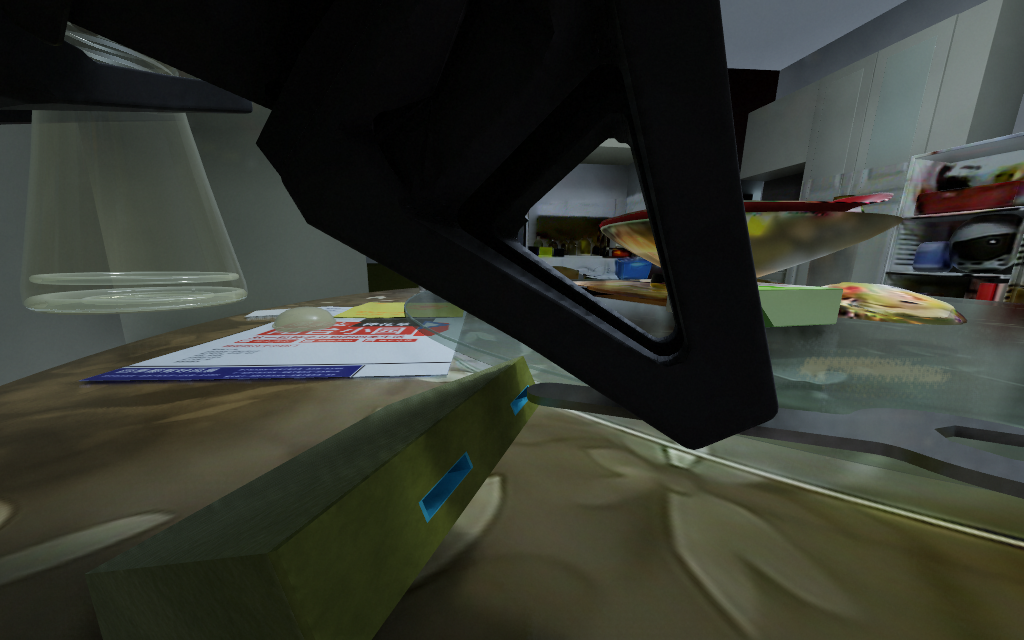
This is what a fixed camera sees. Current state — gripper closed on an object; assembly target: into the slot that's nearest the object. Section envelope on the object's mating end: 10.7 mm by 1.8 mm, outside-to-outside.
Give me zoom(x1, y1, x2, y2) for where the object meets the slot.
zoom(410, 260, 640, 490)
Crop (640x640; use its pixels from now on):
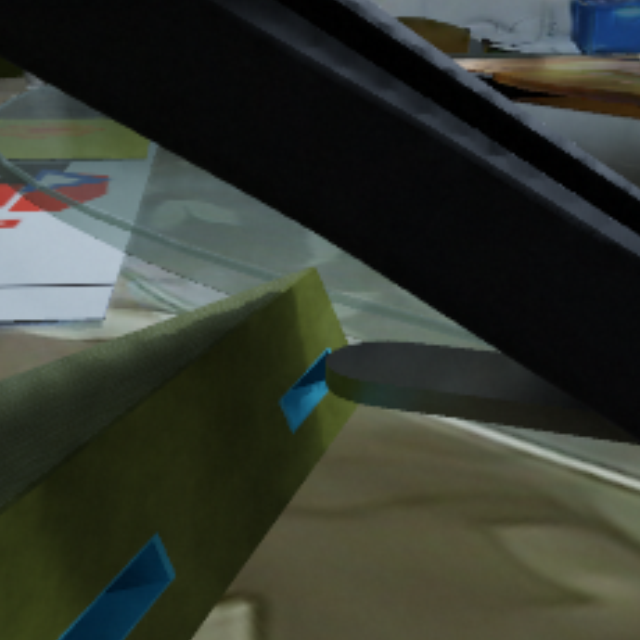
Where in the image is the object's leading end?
(329, 364)
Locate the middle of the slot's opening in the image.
(312, 387)
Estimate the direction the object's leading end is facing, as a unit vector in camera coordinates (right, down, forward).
[-0.92, -0.03, 0.40]
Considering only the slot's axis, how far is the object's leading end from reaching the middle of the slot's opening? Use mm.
5.6 mm
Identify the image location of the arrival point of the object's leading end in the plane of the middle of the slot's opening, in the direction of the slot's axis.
(271, 382)
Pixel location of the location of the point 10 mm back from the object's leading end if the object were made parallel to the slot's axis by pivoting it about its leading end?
(444, 328)
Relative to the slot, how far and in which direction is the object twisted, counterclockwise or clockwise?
It's twisted 4.3° clockwise.
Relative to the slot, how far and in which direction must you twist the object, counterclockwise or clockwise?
Twist it 4.3° counterclockwise.
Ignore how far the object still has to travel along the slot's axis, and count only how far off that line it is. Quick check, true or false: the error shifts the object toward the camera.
True
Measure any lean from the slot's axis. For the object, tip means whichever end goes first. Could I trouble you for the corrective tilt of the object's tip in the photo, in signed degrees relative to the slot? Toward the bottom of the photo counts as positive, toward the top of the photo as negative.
+22.4°
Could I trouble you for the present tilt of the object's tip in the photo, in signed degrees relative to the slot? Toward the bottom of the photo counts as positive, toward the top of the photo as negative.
-22.4°
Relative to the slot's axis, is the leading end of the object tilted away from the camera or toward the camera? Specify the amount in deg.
Toward, 4.6°
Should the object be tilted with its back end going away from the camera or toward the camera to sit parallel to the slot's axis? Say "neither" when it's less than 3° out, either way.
Toward
